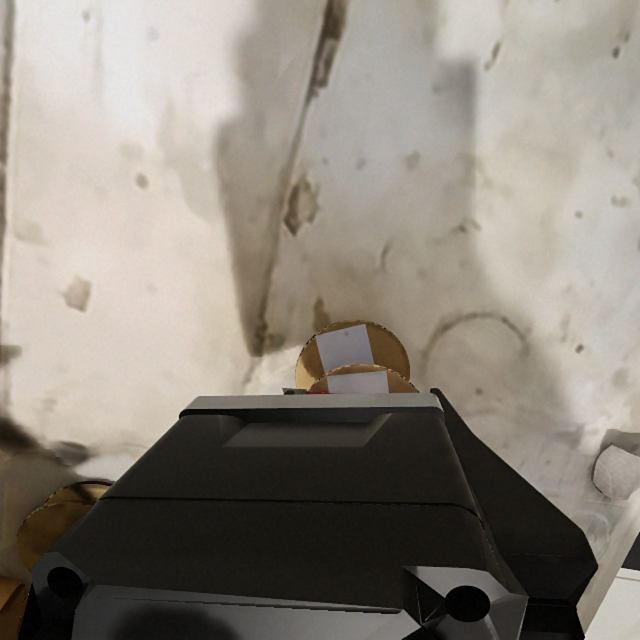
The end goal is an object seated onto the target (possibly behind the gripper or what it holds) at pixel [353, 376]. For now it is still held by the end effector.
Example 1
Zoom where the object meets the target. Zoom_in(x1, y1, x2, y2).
zoom_in(220, 250, 470, 500)
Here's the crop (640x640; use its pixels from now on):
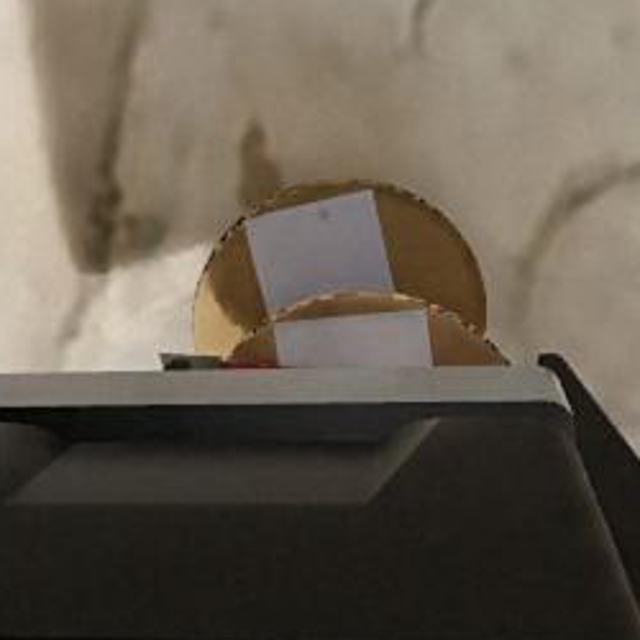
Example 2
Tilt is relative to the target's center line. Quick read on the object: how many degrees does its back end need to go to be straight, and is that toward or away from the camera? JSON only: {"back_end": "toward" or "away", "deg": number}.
{"back_end": "away", "deg": 13}
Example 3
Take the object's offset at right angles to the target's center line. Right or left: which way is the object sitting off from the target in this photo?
left
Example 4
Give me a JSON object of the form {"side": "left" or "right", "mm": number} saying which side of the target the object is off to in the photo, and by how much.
{"side": "left", "mm": 3.7}
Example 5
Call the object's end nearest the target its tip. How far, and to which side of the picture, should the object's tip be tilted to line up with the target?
8° to the left
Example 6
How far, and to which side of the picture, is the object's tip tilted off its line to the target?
8° to the right
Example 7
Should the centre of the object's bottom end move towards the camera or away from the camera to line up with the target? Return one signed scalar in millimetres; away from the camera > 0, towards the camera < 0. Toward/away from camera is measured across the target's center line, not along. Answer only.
-9.0
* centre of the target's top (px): (341,323)
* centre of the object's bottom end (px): (366,460)
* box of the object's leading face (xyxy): [196, 290, 544, 624]
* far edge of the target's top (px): (384,448)
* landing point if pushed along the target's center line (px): (337,371)
